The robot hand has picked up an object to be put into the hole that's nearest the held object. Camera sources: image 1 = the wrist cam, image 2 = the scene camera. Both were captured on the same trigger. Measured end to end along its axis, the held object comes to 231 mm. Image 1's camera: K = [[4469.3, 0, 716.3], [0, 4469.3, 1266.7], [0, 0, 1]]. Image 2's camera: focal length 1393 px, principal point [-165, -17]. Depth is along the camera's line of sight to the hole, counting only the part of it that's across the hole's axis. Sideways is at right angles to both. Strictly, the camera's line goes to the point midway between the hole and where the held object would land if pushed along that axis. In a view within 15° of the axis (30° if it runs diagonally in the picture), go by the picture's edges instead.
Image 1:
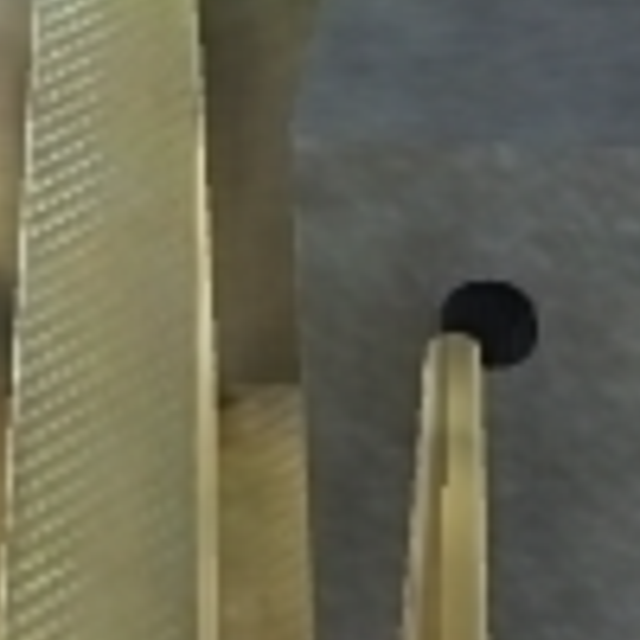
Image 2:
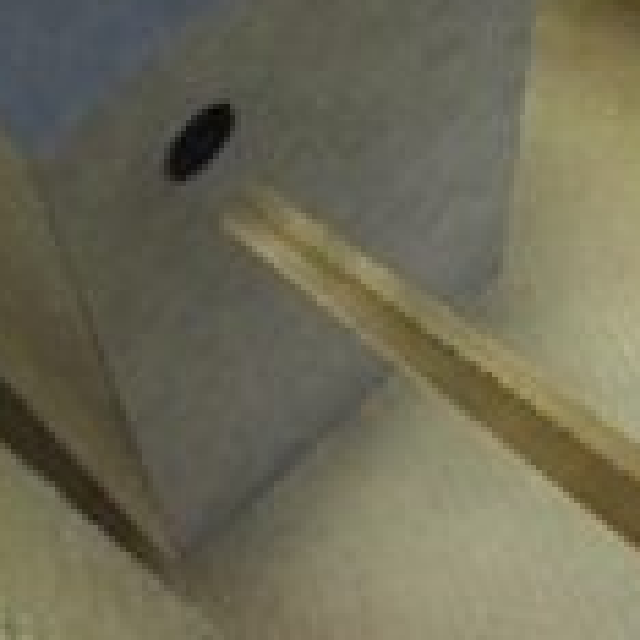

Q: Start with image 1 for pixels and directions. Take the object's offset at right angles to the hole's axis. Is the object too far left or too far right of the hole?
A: left

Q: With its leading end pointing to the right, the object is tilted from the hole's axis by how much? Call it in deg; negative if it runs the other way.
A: -4
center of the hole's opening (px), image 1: [489, 325]
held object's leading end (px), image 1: [453, 357]
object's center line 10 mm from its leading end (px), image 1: [450, 455]
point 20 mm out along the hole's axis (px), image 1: [459, 515]
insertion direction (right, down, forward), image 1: [0.03, -0.64, 0.77]
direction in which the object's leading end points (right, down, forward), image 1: [-0.03, -0.65, 0.76]
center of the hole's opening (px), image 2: [200, 141]
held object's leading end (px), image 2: [237, 202]
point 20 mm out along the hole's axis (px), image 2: [509, 389]
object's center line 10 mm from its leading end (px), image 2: [397, 319]
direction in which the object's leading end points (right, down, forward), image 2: [-0.61, -0.48, 0.62]
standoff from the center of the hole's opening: 4.3 mm
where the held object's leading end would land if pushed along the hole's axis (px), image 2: [180, 155]
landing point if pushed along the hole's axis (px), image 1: [460, 317]

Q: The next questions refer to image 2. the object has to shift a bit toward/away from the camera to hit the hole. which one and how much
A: away, 0.9 mm

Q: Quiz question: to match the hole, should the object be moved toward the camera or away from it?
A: Away from it

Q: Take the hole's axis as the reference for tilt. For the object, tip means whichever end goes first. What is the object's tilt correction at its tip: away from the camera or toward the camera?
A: The tip needs 2° away from the camera.
